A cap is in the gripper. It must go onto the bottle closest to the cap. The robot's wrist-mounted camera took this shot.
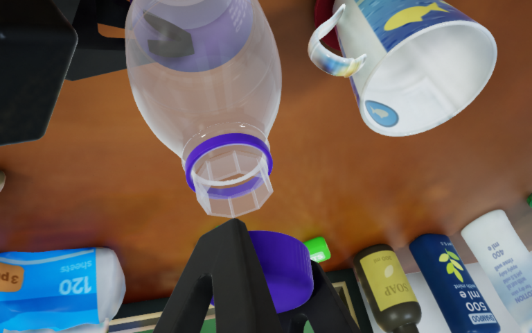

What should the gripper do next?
Swing the cap's tail end 12.0° right, pivoting on its leading end. Shift the cap 2.0 mm left. Then slide it straight on.

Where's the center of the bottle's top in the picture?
(236, 196)

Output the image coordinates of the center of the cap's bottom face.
(257, 257)

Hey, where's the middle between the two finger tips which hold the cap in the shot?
(262, 248)

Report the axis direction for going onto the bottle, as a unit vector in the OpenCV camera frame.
[-0.23, -0.74, 0.63]

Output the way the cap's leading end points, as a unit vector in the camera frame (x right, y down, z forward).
[-0.02, -0.77, 0.64]

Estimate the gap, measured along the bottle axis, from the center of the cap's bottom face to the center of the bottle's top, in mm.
22.8 mm

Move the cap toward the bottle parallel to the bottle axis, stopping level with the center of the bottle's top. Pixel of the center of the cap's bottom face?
(242, 194)
